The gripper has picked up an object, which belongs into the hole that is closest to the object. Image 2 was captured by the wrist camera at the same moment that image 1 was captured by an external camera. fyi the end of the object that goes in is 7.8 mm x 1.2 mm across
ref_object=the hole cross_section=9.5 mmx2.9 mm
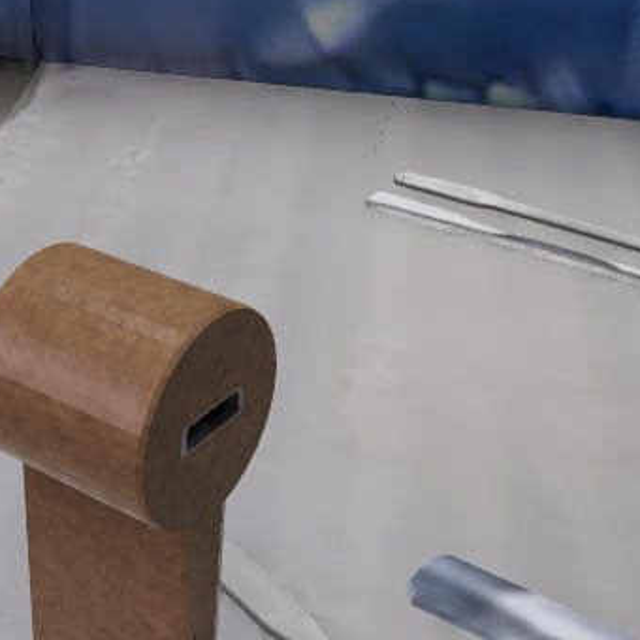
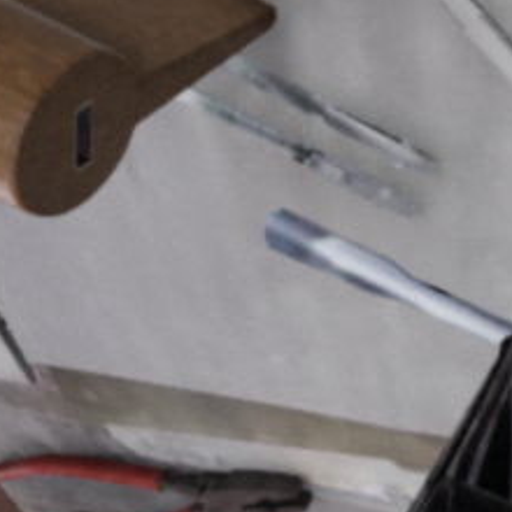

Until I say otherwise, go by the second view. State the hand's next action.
Twist the object 3 deg counterclockwise, as seen from its rear end. Move the object 0.5 cm towards the camera. Then push it straight in.

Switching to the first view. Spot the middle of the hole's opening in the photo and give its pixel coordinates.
(213, 420)

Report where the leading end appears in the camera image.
(418, 572)

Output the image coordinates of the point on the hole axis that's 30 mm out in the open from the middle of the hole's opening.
(487, 537)

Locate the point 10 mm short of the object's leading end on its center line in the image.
(522, 620)

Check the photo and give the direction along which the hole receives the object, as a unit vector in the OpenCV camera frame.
[-0.76, -0.26, 0.59]

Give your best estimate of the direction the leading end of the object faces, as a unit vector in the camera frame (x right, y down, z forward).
[-0.76, -0.26, 0.59]

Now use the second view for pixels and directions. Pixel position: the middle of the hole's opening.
(84, 137)

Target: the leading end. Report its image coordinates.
(266, 225)

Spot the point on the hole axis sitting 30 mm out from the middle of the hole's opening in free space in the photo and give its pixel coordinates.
(289, 233)

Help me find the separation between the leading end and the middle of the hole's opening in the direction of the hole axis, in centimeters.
2.5

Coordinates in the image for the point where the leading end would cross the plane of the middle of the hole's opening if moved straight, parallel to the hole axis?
(102, 147)

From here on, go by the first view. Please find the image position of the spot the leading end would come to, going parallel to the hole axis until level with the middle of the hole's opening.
(190, 468)
